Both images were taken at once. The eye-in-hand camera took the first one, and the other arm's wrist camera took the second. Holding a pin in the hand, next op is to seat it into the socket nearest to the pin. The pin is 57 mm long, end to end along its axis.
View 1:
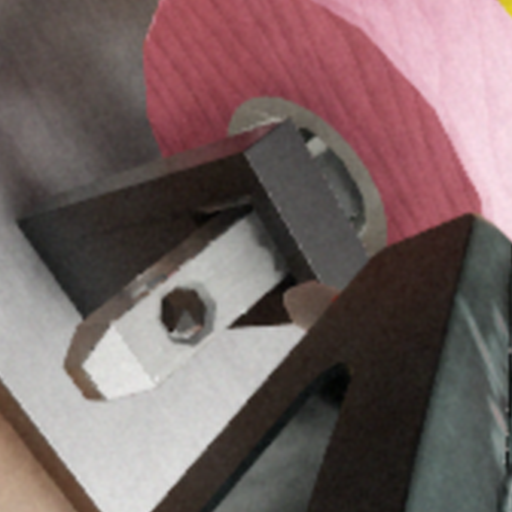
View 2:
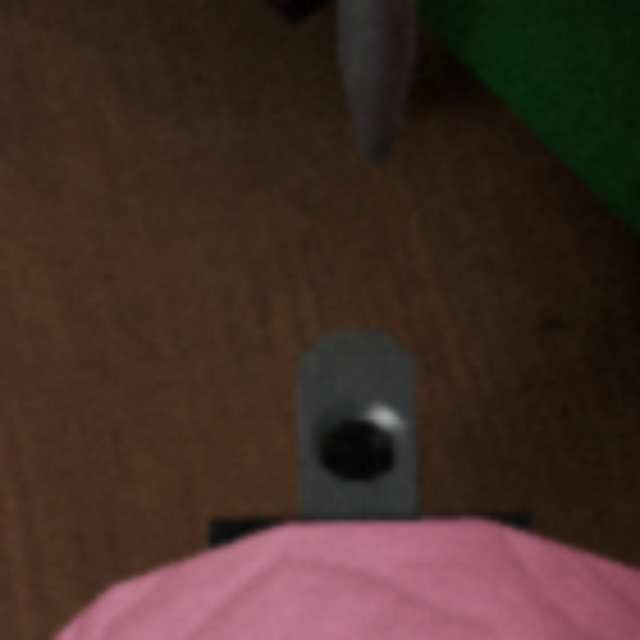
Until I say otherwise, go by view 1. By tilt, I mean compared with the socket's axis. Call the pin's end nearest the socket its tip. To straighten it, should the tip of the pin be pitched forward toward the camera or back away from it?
The tip should be pitched forward toward the camera.
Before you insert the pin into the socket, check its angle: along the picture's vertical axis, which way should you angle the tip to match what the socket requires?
Down
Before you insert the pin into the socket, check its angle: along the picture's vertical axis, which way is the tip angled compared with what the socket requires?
Up
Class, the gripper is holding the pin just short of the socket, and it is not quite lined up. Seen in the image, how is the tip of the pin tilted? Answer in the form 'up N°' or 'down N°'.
up 10°
